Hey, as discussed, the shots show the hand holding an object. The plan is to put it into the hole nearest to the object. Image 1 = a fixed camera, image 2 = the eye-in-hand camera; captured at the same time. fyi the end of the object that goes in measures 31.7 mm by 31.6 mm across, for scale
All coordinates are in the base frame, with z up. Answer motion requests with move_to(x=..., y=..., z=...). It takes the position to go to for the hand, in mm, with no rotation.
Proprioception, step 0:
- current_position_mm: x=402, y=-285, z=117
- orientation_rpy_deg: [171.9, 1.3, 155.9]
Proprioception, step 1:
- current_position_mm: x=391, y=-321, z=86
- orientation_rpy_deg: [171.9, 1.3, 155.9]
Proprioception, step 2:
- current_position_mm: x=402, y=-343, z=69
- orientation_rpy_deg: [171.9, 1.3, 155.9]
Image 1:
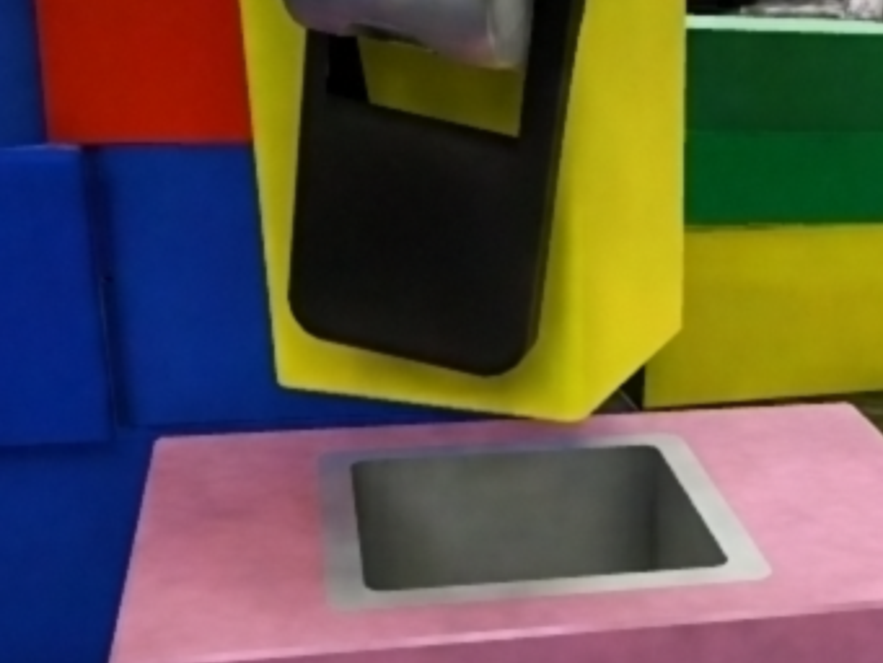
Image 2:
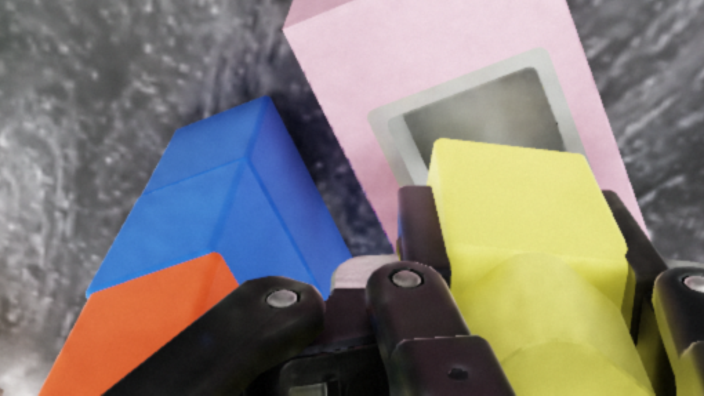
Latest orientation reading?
[171.9, 1.3, 155.9]
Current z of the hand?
69
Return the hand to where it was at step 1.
move_to(x=391, y=-321, z=86)
